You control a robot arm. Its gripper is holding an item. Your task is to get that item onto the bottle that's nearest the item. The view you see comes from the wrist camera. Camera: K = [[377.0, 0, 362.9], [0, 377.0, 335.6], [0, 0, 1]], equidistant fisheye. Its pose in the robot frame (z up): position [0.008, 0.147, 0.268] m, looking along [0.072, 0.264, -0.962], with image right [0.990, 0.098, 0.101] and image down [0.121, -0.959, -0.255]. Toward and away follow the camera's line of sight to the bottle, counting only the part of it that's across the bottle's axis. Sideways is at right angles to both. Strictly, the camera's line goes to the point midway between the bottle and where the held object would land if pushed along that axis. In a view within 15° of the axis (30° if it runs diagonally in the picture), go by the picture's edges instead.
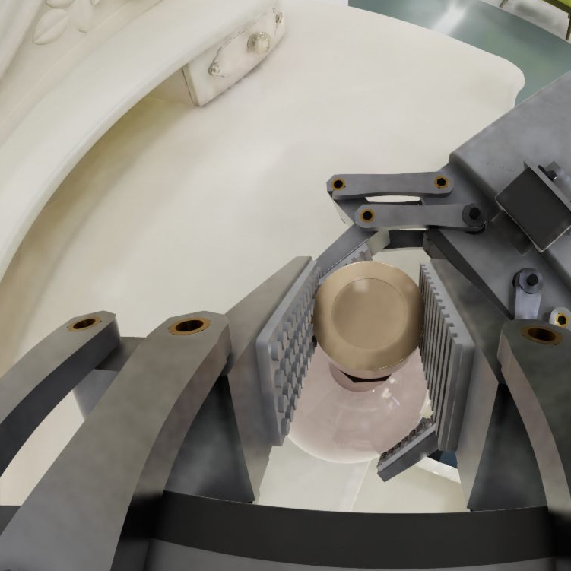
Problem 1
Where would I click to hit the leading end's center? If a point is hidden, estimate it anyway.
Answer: [369, 328]

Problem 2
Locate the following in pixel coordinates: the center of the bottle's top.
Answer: [367, 344]

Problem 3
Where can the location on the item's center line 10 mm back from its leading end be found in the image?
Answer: [369, 317]

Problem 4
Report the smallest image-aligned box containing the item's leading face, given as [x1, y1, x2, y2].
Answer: [318, 280, 420, 379]

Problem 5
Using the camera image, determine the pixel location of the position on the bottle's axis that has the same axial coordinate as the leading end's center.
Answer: [369, 340]

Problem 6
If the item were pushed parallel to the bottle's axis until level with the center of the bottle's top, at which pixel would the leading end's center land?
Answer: [367, 332]

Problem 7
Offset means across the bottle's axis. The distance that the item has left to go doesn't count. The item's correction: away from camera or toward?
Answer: Toward the camera.

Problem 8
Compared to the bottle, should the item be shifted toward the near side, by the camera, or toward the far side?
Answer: Toward the near side, 3.3 mm.

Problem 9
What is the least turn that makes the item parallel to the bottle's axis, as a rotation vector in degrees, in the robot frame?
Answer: [-2, 7, 0]

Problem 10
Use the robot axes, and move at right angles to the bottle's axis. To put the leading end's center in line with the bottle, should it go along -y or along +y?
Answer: -y

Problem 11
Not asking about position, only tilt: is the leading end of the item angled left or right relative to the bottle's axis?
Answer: right

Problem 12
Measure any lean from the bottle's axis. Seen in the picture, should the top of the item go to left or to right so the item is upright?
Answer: right

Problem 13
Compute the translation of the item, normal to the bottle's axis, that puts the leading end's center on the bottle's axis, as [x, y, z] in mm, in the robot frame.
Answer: [0.3, -3.6, 0.0]

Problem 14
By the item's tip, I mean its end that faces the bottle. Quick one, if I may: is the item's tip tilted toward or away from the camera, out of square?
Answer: Away

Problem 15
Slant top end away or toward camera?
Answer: away
